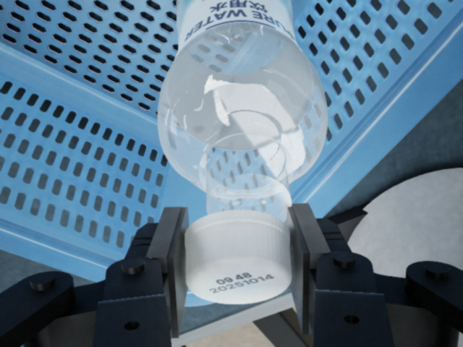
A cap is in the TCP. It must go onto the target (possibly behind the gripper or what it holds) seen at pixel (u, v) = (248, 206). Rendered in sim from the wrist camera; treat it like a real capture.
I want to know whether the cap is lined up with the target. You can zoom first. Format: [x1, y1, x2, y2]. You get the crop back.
[180, 110, 370, 300]
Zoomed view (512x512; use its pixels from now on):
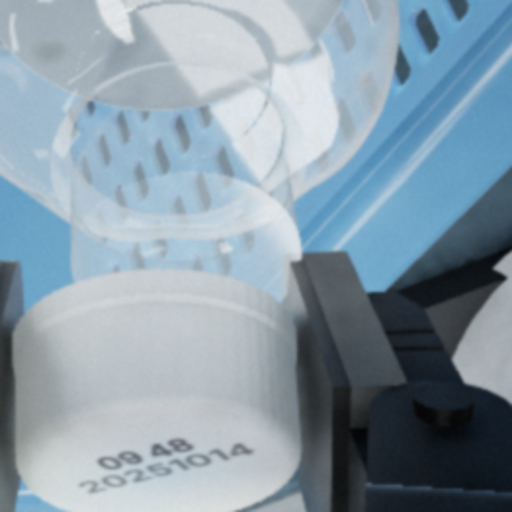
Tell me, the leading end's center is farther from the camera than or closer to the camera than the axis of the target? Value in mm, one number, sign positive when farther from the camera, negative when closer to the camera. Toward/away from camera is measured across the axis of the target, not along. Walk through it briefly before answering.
Leading end at [153, 342], target at [186, 261]
Gap along the axis ≈ 5.7 mm
Pushed straight on, it lands at [152, 305]
Its miss has a component of 42.4 px farther from the camera
Scale that way ≈ 6.64 px/mm
Offset = 42.4 / 6.64 = 6.4 mm
Answer: 6.4
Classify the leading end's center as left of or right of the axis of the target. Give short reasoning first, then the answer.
Leading end at [153, 342], target at [186, 261]
Gap along the axis ≈ 5.7 mm
Pushed straight on, it lands at [152, 305]
Its miss has a component of 36.5 px left
Scale that way ≈ 9.19 px/mm
Offset = 36.5 / 9.19 = 4.0 mm
Answer: left
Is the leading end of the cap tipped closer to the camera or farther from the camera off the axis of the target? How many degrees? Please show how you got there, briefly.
Leading end at [153, 342]
10 mm back along its center line: [157, 427]
If it were straight, that would be at [157, 413]
The difference has a component of 16.5 px farther from the camera
At about 6.47 px/mm, that's 16.5 / 6.47 = 2.6 mm
Its tail end leans asin(2.6 / 10) = 15° that way, so its leading end points closer to the camera
Answer: closer, 15°
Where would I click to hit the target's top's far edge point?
[190, 342]
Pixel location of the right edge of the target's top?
[302, 253]
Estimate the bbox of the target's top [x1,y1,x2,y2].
[70, 171, 301, 341]
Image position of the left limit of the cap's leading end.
[12, 350]
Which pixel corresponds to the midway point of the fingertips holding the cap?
[154, 359]
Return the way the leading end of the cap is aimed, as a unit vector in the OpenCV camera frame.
[-0.03, -0.81, 0.59]
